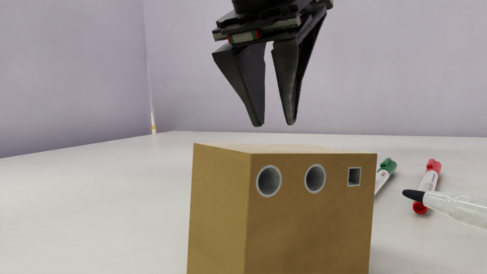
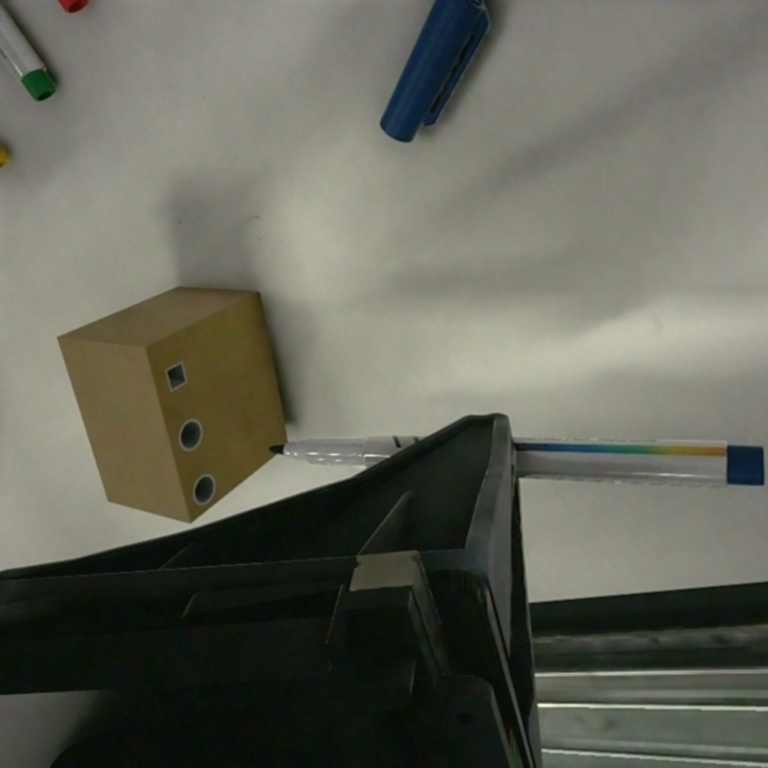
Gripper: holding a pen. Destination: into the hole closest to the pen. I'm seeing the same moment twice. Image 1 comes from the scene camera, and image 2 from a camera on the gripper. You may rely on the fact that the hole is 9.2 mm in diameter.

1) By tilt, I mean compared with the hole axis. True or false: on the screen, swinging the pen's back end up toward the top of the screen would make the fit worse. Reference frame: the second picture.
True
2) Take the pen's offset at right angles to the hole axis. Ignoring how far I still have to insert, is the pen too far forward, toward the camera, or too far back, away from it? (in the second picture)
It's too far forward.
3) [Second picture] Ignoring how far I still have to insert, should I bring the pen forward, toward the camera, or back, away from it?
I should bring it back.
